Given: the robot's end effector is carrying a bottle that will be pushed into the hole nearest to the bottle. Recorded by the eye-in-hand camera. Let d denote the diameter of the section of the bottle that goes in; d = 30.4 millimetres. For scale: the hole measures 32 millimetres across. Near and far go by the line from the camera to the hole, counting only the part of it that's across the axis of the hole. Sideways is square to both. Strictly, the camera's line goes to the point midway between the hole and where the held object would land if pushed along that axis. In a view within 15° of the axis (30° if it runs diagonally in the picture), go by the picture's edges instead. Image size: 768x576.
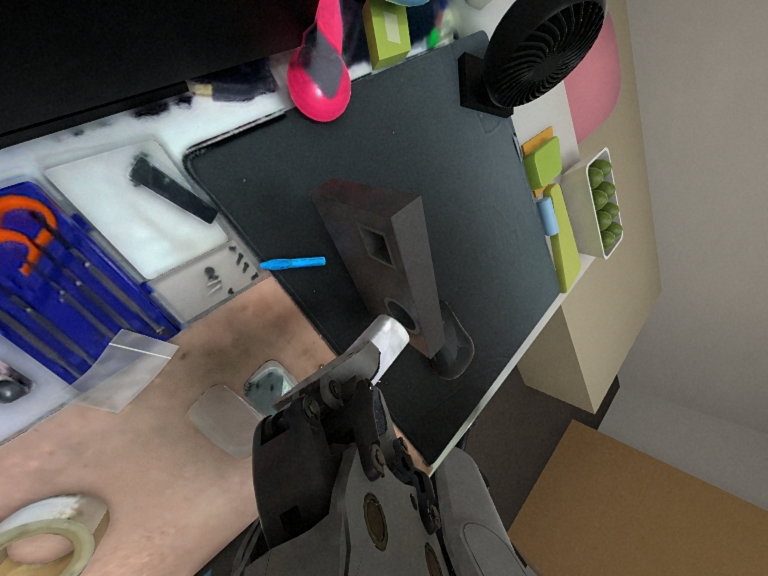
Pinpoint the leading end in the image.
(394, 326)
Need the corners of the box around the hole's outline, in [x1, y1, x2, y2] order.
[387, 300, 415, 330]
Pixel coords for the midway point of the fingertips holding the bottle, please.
(352, 371)
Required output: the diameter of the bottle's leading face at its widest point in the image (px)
36
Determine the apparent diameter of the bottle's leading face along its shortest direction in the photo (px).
14
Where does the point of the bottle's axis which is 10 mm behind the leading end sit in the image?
(387, 335)
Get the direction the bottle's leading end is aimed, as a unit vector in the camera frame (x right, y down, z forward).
[0.63, -0.62, 0.47]
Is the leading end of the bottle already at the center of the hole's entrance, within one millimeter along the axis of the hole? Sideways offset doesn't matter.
No
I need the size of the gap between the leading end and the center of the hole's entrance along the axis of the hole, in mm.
11.4
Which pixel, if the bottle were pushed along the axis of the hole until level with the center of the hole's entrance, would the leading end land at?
(404, 317)
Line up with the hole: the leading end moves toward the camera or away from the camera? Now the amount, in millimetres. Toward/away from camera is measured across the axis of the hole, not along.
Hard to tell from this view: probably between 1.0 mm away and 13.0 mm away. I'd look again from closer, or from another side.
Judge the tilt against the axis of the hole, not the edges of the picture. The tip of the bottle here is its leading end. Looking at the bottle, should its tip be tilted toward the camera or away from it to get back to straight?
toward
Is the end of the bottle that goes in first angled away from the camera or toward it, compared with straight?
away
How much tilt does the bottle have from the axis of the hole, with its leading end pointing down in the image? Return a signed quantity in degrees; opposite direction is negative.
-5
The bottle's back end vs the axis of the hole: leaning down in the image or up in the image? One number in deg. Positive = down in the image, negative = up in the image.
5
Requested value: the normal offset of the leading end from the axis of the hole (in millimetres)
5.1
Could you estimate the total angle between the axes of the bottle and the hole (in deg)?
9
